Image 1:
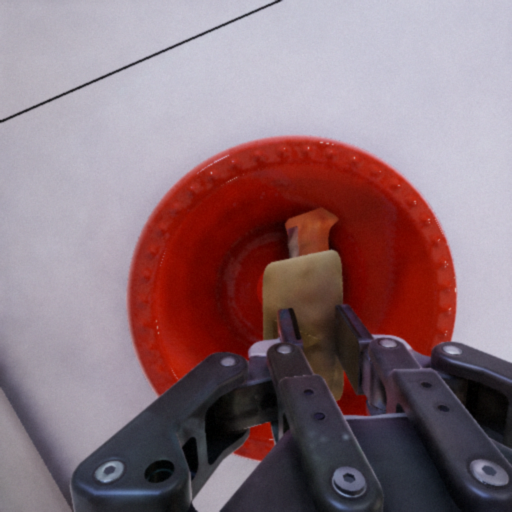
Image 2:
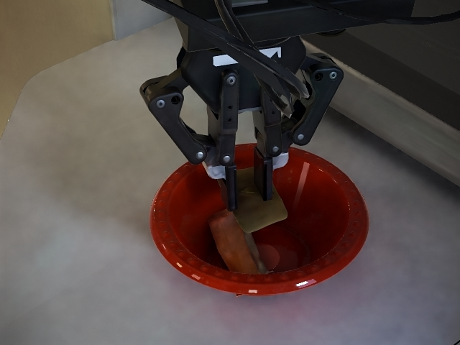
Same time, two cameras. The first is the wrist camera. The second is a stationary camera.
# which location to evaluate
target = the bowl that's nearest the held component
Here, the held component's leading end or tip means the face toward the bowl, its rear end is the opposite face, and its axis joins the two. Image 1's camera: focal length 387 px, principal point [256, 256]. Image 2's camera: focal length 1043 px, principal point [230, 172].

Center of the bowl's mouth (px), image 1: [298, 304]
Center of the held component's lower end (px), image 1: [303, 327]
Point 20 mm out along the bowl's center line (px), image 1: [307, 314]
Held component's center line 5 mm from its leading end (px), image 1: [305, 330]
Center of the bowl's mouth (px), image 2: [259, 209]
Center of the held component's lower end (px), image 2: [252, 199]
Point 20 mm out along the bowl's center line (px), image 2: [259, 187]
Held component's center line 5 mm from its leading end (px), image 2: [252, 193]
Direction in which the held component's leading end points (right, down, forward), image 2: [0.03, 0.78, 0.63]
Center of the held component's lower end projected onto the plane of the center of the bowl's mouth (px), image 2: [252, 200]
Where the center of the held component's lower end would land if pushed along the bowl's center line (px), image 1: [302, 326]

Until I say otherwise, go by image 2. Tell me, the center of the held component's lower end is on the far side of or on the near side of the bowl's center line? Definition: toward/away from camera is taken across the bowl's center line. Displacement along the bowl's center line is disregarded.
Far side

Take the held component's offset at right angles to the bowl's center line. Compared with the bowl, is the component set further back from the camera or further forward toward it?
Further back

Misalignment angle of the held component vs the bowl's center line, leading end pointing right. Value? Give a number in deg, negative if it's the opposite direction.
1
